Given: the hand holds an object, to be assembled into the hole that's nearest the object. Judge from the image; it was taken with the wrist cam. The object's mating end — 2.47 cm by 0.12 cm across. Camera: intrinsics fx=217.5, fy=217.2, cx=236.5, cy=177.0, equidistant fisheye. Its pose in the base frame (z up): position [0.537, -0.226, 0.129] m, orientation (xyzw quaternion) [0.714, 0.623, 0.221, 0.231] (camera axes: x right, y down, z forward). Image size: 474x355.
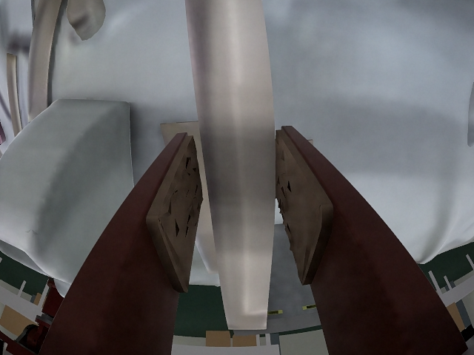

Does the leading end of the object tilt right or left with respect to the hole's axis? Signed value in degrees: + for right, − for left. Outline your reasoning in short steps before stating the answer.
Leading end at (247, 329)
50 mm back along its center line: (243, 288)
If it were straight, that would be at (246, 307)
The difference has a component of 2.0 px left
At about 2.11 px/mm, that's 2.0 / 2.11 = 0.9 mm
Its tail end leans asin(0.9 / 50) = 1° that way, so its leading end points right
=> 1

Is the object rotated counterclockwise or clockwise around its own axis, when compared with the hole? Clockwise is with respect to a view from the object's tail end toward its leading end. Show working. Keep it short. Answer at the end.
Across its leading end, its midline runs from (228, 328) to (266, 329)
Matched to the hole, that would run from (228, 330) to (266, 327)
So it's rolled about 6° clockwise
=> clockwise

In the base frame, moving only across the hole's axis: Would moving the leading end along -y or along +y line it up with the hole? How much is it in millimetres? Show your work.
Move right ≈ 8.9 mm, along [0.08, 1.00, 0.03]
Move down in the image ≈ -11.6 mm, along [0.00, -0.03, 1.00]
y: 8.9 × 1.0 + -11.6 × -0.03 = 9.2 mm
=> +y, 9.2 mm

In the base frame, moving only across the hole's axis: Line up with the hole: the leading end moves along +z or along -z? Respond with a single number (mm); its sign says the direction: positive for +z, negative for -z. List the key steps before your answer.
Move right ≈ 8.9 mm, along [0.08, 1.00, 0.03]
Move down in the image ≈ -11.6 mm, along [0.00, -0.03, 1.00]
z: 8.9 × 0.03 + -11.6 × 1.0 = -11.3 mm
=> -11.3

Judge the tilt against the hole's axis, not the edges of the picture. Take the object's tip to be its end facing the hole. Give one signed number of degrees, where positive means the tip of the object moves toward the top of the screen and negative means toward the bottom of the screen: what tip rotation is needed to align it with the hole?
12

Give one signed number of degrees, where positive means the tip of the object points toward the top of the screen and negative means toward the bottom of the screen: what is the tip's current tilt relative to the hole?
-12

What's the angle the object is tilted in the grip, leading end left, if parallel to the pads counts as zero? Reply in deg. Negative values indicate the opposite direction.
0

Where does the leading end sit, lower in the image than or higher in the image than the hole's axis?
lower

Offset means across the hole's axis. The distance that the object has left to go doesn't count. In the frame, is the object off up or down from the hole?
down

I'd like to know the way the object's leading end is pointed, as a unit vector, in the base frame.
[0.98, -0.06, 0.20]

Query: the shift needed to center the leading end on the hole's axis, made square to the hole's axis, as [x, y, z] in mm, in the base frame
[0.7, 9.2, -11.4]

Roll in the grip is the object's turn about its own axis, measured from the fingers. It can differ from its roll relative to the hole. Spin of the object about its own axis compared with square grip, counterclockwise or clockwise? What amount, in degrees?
clockwise, 6 degrees

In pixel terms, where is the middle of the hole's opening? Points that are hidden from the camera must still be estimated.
(259, 314)

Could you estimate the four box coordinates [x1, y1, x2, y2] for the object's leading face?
[228, 327, 266, 329]

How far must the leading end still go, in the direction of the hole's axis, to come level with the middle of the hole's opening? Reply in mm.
Hard to tell from this far: about 0 to 9 mm. A closer look would help.

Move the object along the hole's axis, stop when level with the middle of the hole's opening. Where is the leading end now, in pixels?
(247, 330)

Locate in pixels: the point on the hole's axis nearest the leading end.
(260, 313)
